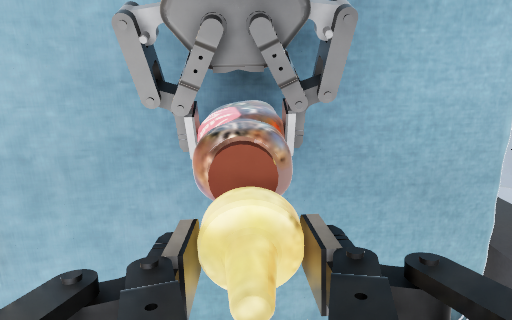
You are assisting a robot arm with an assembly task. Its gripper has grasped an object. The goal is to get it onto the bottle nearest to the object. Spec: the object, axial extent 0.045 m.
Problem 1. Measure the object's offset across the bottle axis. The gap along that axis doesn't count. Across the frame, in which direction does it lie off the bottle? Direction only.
right
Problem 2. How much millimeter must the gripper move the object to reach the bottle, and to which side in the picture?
1.8 mm to the left
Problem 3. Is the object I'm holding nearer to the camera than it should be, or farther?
It's farther than it should be.
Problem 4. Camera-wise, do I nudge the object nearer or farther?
nearer
